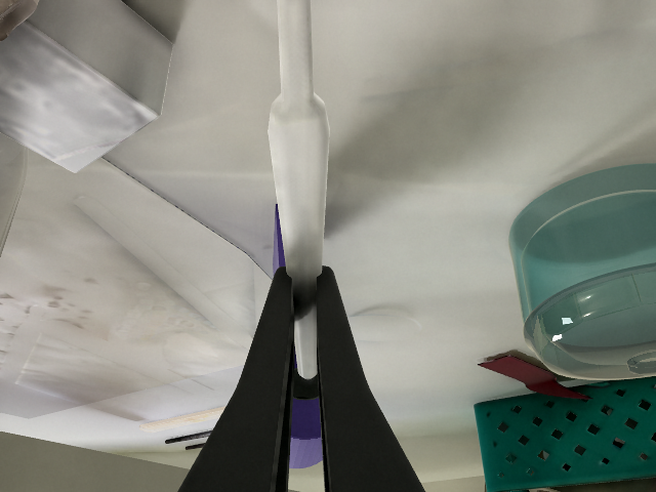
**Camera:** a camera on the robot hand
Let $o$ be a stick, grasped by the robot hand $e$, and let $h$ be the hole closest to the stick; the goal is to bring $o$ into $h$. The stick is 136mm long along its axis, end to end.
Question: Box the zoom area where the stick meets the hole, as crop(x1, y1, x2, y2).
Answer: crop(250, 310, 370, 430)
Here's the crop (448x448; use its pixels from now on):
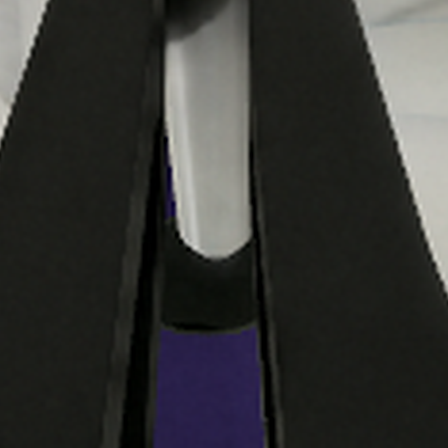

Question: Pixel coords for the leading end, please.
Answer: [217, 244]

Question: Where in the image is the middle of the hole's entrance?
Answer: [206, 274]

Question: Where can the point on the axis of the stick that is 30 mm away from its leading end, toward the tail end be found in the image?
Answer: [209, 41]

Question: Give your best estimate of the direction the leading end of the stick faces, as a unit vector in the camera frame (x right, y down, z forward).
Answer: [-0.01, 0.62, 0.79]

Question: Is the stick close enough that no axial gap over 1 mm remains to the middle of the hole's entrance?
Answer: no

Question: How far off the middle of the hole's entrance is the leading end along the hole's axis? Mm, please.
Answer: 12.6 mm

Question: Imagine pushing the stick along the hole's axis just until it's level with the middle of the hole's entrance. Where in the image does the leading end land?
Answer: [205, 295]

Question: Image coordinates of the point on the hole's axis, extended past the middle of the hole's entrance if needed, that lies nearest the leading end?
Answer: [218, 222]

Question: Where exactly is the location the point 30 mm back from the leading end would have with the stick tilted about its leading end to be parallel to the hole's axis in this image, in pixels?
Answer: [251, 93]

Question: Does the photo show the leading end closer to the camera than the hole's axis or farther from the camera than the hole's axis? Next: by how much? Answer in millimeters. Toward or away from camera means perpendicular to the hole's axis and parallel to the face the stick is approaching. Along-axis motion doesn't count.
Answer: closer, 1.7 mm

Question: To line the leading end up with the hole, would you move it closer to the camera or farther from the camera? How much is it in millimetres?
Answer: farther, 1.7 mm

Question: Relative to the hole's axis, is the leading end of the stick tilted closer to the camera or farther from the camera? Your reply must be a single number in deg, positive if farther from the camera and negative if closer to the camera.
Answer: -6

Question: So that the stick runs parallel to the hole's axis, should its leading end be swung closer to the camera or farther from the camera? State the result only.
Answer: farther

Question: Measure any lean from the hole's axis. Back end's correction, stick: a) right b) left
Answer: a
